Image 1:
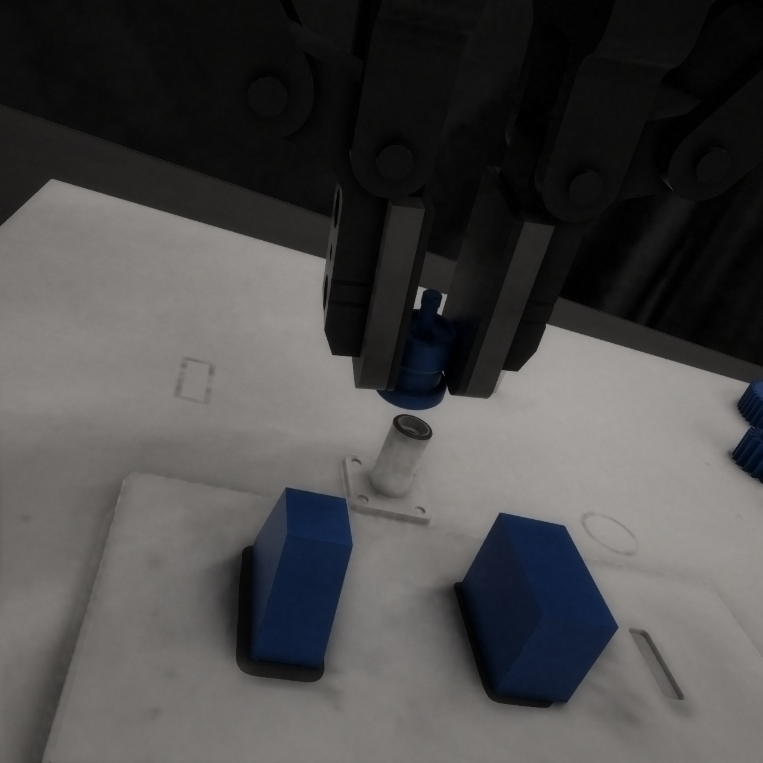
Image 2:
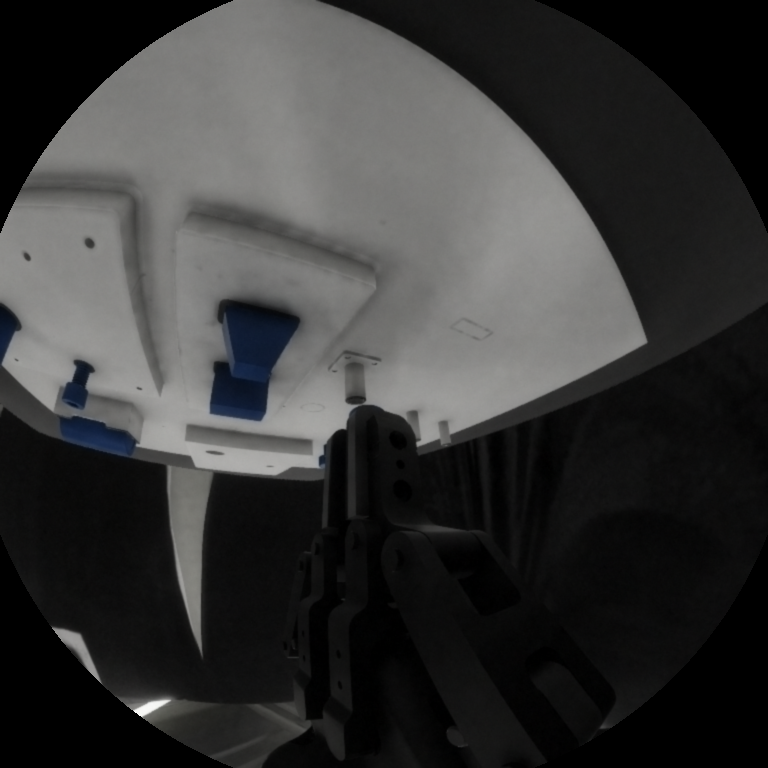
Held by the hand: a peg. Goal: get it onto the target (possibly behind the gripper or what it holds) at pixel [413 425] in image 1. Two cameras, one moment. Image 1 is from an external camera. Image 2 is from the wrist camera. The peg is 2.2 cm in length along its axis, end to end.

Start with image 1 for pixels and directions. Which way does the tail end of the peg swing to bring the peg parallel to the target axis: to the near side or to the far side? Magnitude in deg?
Far side, 10.7°
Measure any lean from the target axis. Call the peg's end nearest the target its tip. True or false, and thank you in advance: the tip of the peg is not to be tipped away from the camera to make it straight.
True
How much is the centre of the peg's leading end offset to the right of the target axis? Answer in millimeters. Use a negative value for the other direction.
-4
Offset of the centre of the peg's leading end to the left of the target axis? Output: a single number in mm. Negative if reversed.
+4
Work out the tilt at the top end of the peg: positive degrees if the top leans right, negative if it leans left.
-6.8°
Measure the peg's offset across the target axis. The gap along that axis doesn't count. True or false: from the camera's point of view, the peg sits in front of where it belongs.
False
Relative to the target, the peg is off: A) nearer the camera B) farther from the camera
B
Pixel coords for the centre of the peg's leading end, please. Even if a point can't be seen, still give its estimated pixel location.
(408, 389)
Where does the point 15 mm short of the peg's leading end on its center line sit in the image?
(424, 326)
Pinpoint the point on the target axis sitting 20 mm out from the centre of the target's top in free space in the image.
(451, 338)
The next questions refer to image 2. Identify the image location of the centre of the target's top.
(355, 401)
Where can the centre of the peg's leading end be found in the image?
(367, 414)
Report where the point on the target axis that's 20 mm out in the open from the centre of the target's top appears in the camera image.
(358, 450)
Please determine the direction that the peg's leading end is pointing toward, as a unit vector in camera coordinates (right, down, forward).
[-0.07, -0.79, 0.61]
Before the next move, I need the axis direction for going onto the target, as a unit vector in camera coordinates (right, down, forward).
[-0.08, -0.90, 0.42]
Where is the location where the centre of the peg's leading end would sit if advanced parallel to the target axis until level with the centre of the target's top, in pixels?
(366, 400)
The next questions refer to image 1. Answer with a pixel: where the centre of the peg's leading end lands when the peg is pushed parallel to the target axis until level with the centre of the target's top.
(398, 413)
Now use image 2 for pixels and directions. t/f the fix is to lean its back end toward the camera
false
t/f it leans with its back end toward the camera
true
